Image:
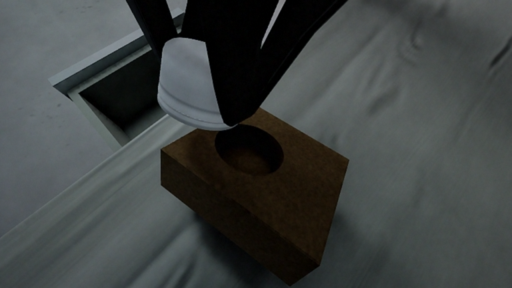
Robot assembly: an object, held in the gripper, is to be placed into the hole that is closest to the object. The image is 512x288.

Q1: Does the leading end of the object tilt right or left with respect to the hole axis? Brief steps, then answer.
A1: Leading end at [202, 106]
10 mm back along its center line: [208, 83]
If it were straight, that would be at [205, 83]
The difference has a component of 2.3 px right
At about 2.79 px/mm, that's 2.3 / 2.79 = 0.8 mm
Its tail end leans asin(0.8 / 10) = 5° that way, so its leading end points left
Answer: Left
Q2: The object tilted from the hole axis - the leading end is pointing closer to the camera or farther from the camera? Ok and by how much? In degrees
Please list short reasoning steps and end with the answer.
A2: Leading end at [202, 106]
10 mm back along its center line: [208, 83]
If it were straight, that would be at [205, 83]
The difference has a component of 1.2 px farther from the camera
At about 1.3 px/mm, that's 1.2 / 1.3 = 0.9 mm
Its tail end leans asin(0.9 / 10) = 5° that way, so its leading end points closer to the camera
Answer: 5° closer
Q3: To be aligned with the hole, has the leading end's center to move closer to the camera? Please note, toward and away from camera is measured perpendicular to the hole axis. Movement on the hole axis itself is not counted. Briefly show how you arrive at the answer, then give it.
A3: Leading end at [202, 106], hole at [250, 146]
Gap along the axis ≈ 20.0 mm
Pushed straight in, it lands at [196, 142]
Its miss has a component of 9.5 px closer to the camera
Scale that way ≈ 1.39 px/mm
Offset = 9.5 / 1.39 = 6.8 mm
Answer: No
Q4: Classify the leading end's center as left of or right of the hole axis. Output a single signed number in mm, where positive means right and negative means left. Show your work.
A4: Leading end at [202, 106], hole at [250, 146]
Gap along the axis ≈ 20.0 mm
Pushed straight in, it lands at [196, 142]
Its miss has a component of 53.1 px left
Scale that way ≈ 2.09 px/mm
Offset = 53.1 / 2.09 = 25.4 mm
Answer: -25.4
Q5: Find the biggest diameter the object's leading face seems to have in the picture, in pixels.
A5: 86
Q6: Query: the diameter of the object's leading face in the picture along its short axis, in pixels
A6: 40
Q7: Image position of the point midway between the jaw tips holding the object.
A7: [208, 91]
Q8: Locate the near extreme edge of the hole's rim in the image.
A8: [247, 173]
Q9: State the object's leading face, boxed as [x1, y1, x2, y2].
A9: [157, 85, 240, 131]
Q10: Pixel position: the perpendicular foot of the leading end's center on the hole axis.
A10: [262, 114]
